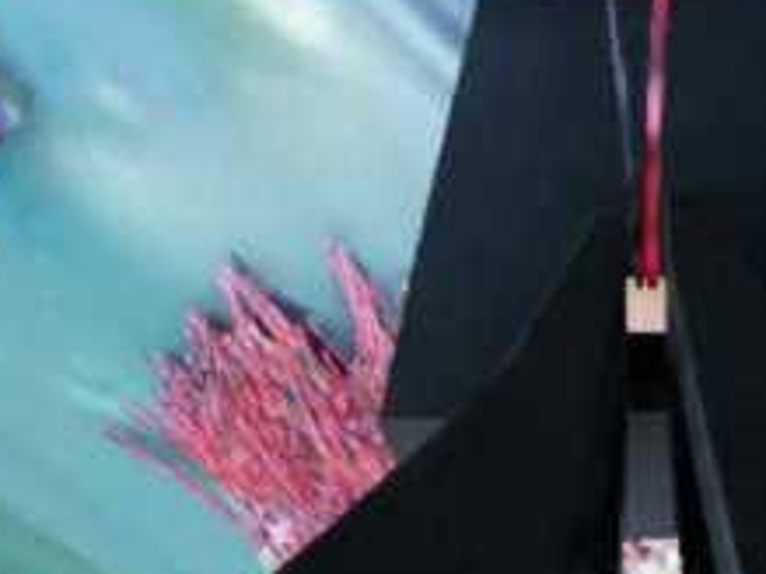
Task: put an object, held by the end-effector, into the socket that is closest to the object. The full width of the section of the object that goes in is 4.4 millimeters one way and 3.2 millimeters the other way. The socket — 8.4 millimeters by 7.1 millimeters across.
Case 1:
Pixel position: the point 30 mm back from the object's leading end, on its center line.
(642, 100)
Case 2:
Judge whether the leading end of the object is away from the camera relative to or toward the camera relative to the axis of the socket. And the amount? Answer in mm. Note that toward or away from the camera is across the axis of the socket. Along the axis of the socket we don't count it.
Away, 1.7 mm
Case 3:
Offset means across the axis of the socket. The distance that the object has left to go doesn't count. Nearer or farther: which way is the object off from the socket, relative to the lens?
Farther
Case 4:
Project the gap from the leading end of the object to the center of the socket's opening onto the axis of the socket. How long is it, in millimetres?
3.9 mm
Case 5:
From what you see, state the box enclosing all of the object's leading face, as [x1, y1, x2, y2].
[626, 313, 668, 334]
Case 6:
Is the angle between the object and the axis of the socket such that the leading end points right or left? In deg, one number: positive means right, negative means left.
-6
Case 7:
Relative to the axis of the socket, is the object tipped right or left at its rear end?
Right
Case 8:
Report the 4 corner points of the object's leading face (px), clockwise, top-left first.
(627, 313), (668, 313), (668, 334), (626, 333)
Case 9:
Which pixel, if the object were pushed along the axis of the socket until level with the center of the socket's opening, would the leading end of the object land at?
(651, 346)
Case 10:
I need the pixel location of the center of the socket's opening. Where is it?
(649, 357)
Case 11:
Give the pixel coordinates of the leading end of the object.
(647, 323)
